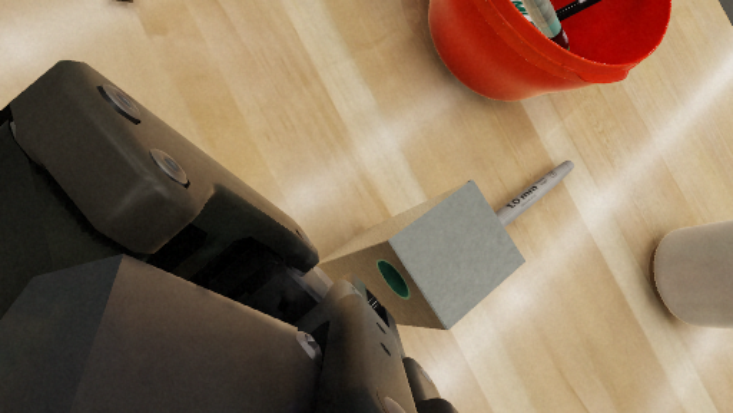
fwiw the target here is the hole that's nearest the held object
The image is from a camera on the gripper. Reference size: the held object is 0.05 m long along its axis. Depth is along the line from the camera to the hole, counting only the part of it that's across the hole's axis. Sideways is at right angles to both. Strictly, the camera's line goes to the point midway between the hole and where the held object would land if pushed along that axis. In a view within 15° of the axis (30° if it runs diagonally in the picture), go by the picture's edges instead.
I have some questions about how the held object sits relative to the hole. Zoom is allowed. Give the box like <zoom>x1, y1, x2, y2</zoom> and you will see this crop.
<zoom>320, 210, 470, 360</zoom>
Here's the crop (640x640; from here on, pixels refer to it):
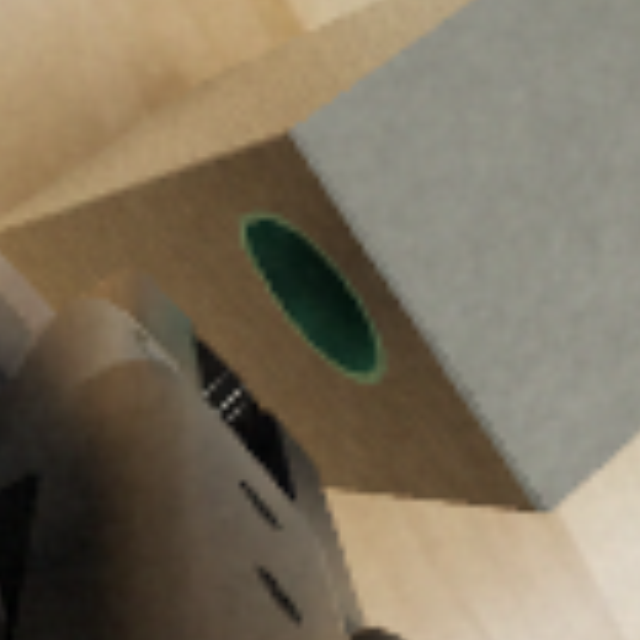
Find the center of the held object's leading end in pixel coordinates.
[210, 374]
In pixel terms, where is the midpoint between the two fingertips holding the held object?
[117, 457]
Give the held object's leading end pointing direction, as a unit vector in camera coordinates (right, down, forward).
[0.70, -0.61, 0.38]
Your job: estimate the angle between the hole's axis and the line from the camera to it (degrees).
70 degrees
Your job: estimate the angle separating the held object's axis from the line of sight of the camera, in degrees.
75 degrees
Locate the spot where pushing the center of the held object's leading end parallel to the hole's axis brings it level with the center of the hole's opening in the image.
[312, 297]
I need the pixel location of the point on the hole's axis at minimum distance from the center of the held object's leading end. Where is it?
[207, 371]
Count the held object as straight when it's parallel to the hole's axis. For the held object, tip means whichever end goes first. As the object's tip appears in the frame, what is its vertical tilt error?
Tip tilted up
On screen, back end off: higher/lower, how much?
Lower, 7°
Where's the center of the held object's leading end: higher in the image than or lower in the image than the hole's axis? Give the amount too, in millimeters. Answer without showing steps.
Lower, 0.4 mm
